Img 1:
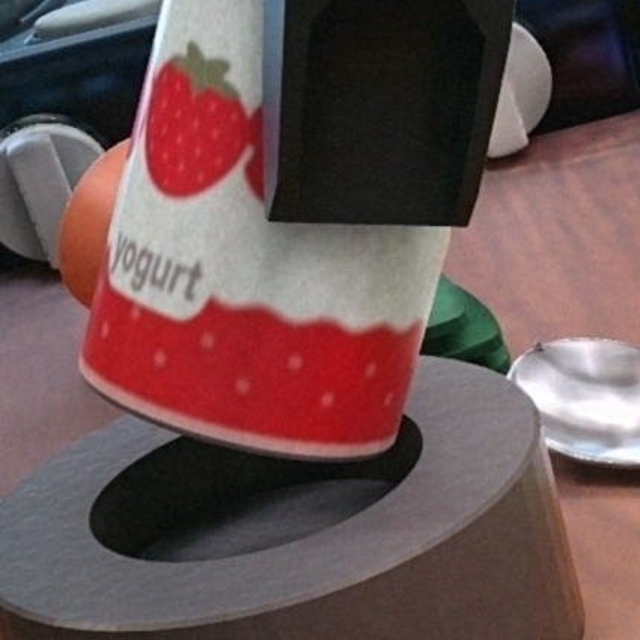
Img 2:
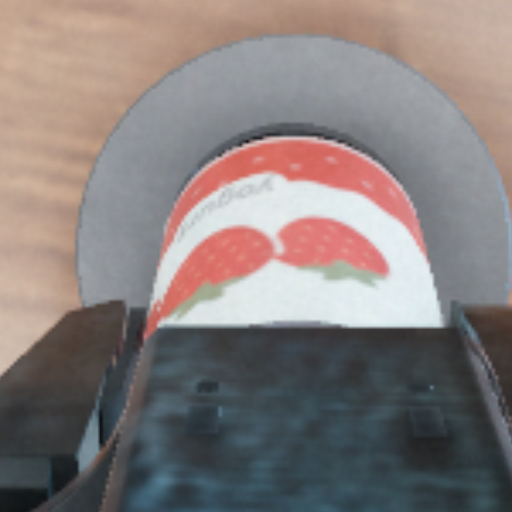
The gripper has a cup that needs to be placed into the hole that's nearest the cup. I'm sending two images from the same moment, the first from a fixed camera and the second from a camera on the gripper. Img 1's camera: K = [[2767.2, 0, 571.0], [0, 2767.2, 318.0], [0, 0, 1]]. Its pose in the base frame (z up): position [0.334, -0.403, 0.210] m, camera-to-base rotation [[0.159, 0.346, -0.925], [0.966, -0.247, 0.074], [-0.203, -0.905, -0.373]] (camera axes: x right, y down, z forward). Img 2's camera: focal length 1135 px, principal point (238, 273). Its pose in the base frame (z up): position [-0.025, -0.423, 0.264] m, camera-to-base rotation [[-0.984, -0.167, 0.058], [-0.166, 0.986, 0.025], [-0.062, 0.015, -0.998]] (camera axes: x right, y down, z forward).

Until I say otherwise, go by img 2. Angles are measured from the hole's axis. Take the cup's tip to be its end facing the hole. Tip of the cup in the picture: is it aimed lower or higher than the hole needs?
higher
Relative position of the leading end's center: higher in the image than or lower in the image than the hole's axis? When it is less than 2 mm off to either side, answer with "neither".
neither
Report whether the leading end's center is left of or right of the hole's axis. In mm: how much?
0.4 mm right
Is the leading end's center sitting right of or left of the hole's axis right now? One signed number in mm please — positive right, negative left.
0.4
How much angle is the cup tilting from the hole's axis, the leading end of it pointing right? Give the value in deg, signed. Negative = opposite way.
-1
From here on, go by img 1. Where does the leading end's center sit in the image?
(236, 406)
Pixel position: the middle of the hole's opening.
(256, 477)
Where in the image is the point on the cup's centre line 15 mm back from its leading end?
(262, 303)
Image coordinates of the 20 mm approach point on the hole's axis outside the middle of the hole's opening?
(220, 348)
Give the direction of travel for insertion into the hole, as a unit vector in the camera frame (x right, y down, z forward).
[0.20, 0.91, 0.37]
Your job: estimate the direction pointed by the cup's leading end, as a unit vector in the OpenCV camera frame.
[-0.26, 0.94, 0.20]
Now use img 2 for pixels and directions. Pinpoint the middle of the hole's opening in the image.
(291, 252)
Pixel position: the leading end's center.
(292, 252)
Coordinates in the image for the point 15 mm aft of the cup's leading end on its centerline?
(293, 296)
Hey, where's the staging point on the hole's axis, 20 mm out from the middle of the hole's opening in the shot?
(289, 252)
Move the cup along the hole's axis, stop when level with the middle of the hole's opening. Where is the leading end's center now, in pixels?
(293, 252)
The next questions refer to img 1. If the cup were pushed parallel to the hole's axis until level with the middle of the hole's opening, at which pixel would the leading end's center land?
(256, 476)
